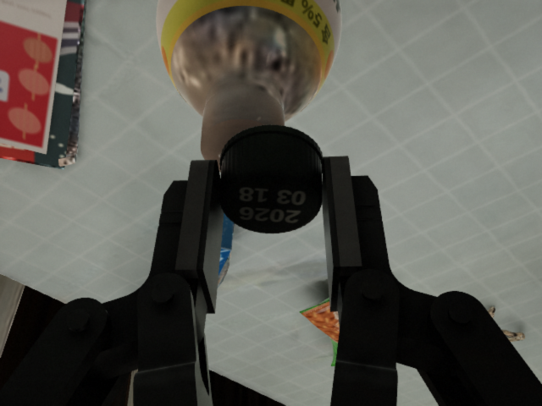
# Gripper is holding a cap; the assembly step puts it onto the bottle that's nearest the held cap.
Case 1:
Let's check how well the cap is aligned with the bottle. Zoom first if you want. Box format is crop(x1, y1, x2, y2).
crop(170, 60, 380, 270)
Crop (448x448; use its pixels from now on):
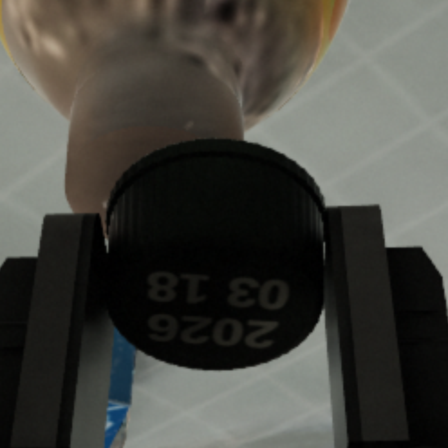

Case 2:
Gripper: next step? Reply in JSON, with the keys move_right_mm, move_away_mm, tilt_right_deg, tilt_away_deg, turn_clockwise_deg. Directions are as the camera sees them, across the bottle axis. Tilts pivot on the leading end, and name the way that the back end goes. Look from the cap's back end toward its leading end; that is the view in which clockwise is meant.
{"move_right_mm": -8.9, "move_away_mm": -0.6, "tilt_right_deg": 0, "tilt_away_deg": 0, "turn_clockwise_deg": 0}

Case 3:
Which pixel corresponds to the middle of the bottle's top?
[153, 191]

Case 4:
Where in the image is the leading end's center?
[216, 217]

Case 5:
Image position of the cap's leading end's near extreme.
[221, 136]

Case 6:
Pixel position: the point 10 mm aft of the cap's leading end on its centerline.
[215, 272]

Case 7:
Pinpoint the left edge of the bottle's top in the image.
[63, 188]

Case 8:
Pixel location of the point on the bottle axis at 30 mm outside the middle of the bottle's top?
[143, 364]

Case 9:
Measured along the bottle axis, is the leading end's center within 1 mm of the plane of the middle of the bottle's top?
No

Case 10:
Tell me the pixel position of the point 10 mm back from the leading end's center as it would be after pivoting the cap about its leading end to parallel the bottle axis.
[216, 271]

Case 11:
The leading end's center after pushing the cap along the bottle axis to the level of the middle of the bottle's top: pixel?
[216, 196]
